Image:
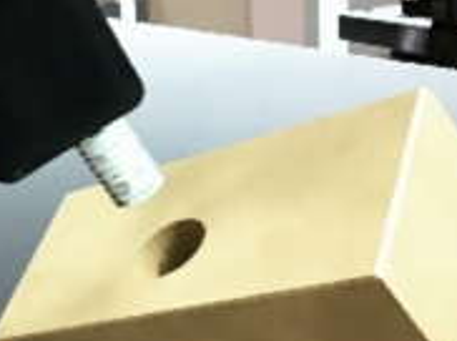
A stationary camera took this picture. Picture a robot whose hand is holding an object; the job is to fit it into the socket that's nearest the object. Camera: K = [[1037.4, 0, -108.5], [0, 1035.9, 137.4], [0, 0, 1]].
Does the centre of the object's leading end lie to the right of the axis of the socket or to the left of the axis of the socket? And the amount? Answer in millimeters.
right, 1.9 mm
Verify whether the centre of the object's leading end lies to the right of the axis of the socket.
yes
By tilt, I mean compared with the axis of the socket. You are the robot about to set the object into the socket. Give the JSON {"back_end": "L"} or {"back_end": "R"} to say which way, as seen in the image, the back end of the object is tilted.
{"back_end": "R"}
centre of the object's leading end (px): [138, 188]
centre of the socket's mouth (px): [169, 248]
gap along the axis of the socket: 9.6 mm
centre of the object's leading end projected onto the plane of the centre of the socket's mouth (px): [179, 238]
